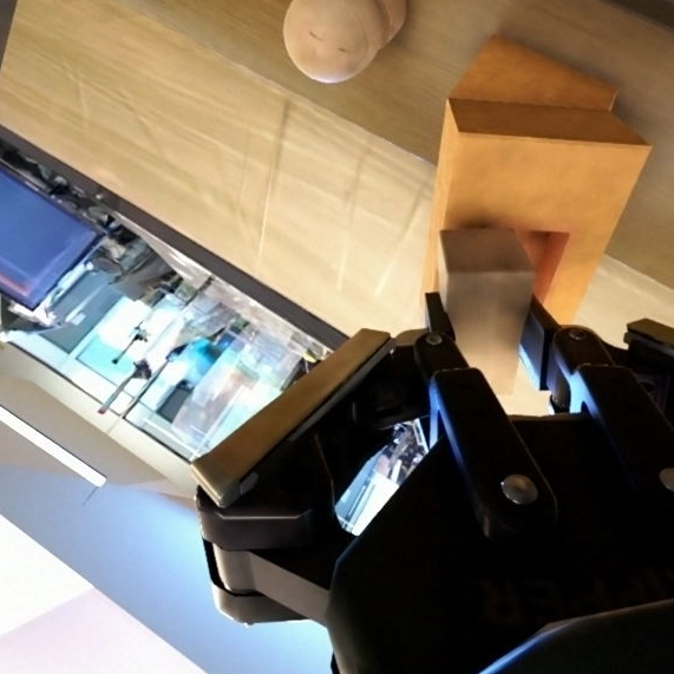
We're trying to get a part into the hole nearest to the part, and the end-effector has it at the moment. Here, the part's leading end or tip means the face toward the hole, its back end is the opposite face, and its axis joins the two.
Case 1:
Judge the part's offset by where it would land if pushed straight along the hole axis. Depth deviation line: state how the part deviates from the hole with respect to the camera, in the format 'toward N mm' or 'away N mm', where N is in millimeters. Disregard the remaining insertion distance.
toward 16 mm
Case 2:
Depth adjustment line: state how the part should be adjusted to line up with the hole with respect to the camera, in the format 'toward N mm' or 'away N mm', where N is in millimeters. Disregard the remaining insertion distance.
away 16 mm
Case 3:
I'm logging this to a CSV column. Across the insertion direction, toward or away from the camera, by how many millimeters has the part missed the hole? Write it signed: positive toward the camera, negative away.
16
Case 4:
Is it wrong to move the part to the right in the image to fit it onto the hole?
No
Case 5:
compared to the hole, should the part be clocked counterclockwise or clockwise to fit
clockwise
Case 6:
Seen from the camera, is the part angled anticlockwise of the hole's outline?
Yes
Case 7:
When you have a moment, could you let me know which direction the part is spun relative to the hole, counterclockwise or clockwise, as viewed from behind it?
Counterclockwise
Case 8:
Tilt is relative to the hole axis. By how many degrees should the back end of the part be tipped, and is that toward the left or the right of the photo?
2.2°, toward the left.
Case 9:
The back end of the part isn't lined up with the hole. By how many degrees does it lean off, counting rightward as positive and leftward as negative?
+2.2°
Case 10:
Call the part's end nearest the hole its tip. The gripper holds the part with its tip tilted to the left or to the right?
The tip is tilted to the left.
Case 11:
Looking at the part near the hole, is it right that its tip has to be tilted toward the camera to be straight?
Yes
